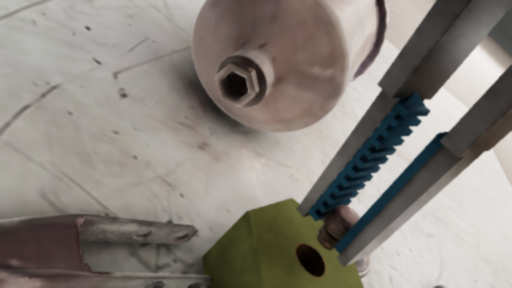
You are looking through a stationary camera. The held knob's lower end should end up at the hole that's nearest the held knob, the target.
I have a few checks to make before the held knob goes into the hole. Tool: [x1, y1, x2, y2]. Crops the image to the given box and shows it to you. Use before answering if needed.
[260, 188, 360, 288]
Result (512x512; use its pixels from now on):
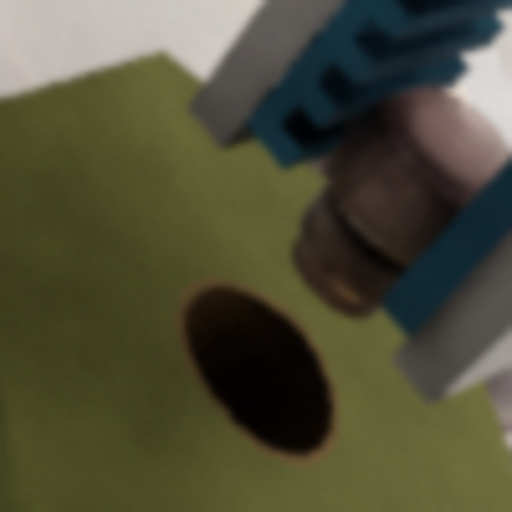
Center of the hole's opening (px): (261, 366)
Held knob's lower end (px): (336, 275)
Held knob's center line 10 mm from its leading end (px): (423, 179)
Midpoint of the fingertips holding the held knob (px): (385, 213)
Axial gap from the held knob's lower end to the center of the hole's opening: 8.3 mm
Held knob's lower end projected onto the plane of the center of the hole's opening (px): (257, 342)
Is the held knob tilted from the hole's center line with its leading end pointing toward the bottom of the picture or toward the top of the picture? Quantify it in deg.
6 degrees down
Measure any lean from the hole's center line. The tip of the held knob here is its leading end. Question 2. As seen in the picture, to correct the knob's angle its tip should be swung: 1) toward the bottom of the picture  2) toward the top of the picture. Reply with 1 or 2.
2
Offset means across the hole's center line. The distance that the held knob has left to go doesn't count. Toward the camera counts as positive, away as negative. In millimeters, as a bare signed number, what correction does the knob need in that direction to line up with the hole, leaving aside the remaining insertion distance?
1.4
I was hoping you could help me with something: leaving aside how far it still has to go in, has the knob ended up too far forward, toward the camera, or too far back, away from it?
back
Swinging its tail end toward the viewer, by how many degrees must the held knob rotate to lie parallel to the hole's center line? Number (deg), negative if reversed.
-3
